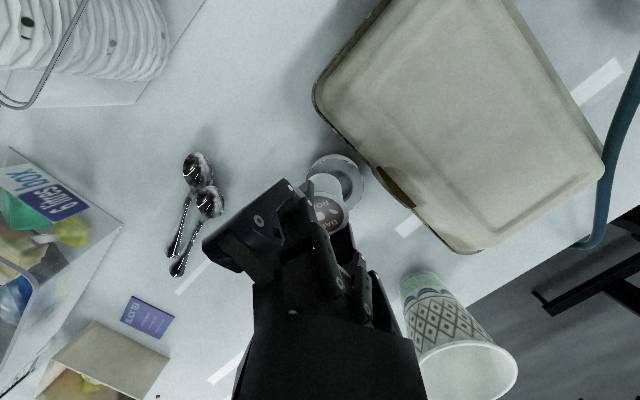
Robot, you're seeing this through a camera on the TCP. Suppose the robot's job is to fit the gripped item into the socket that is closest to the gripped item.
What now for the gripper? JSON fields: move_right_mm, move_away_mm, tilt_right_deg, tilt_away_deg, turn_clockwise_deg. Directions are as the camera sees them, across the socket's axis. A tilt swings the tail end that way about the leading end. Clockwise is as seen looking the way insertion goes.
{"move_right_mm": 11.1, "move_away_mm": 0.4, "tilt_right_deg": 1, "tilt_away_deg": -14, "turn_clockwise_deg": 0}
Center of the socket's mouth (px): (334, 187)
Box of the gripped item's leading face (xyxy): [305, 172, 341, 202]
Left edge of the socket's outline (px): (315, 186)
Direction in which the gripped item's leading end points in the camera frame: [0.09, -0.58, 0.81]
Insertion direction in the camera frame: [0.06, -0.36, 0.93]
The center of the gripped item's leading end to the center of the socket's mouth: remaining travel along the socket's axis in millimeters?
Unclear from this far: roughly 0 to 13 mm. A closer look would settle it.
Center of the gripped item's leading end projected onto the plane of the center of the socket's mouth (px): (323, 186)
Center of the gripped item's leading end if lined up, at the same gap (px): (334, 189)
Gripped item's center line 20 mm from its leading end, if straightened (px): (322, 195)
